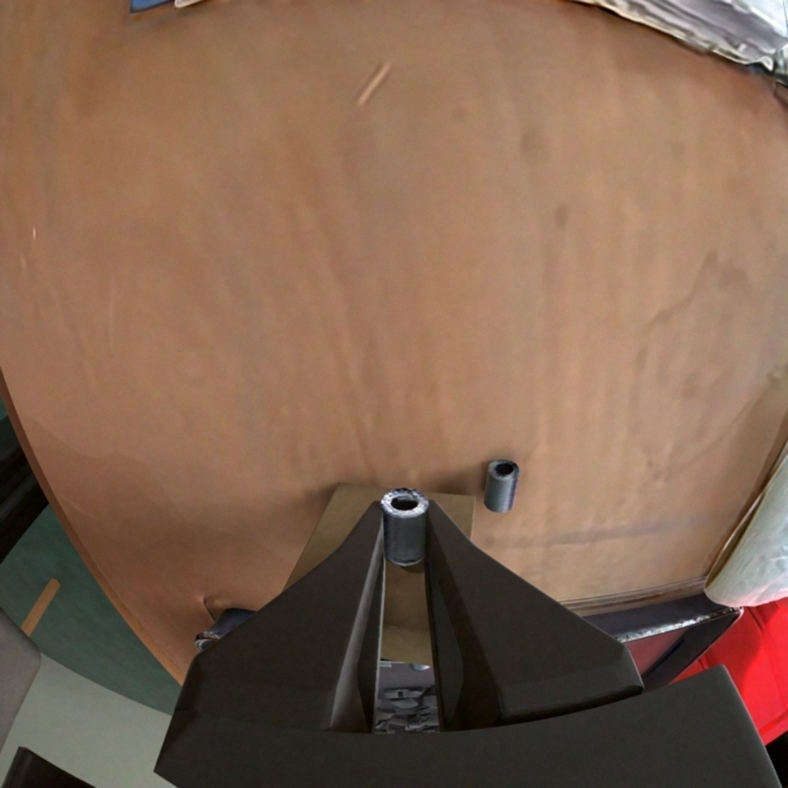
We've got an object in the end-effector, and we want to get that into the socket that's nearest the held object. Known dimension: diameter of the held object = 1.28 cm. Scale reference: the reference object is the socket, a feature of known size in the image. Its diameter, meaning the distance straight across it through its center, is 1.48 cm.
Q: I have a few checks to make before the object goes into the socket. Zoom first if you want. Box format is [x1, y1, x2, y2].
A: [310, 500, 500, 690]
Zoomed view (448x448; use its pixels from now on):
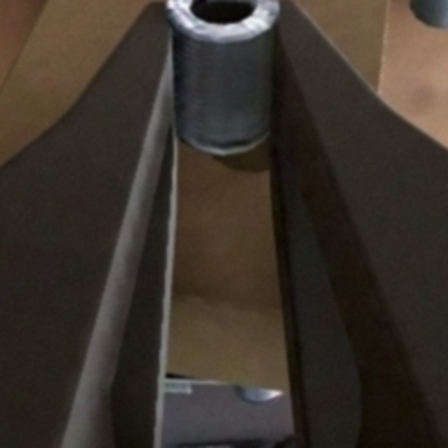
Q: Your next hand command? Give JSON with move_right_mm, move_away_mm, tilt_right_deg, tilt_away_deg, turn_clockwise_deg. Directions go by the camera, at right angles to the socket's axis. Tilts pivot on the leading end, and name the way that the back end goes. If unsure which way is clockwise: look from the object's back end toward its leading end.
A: {"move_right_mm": 4.0, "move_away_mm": 11.1, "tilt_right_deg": -2, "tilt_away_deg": -4, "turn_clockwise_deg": 0}
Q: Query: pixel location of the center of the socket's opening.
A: (253, 131)
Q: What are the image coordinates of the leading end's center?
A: (222, 119)
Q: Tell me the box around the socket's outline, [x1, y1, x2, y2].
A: [202, 94, 305, 172]
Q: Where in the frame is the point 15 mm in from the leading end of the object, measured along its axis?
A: (222, 27)
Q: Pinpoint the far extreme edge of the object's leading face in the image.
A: (221, 84)
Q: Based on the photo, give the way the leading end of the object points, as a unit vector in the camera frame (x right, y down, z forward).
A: [0.02, 0.92, 0.39]
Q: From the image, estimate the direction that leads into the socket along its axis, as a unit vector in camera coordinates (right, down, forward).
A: [0.05, 0.89, 0.46]
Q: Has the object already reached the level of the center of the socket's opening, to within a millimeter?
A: No
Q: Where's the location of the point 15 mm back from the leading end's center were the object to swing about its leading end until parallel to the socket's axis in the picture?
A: (217, 33)
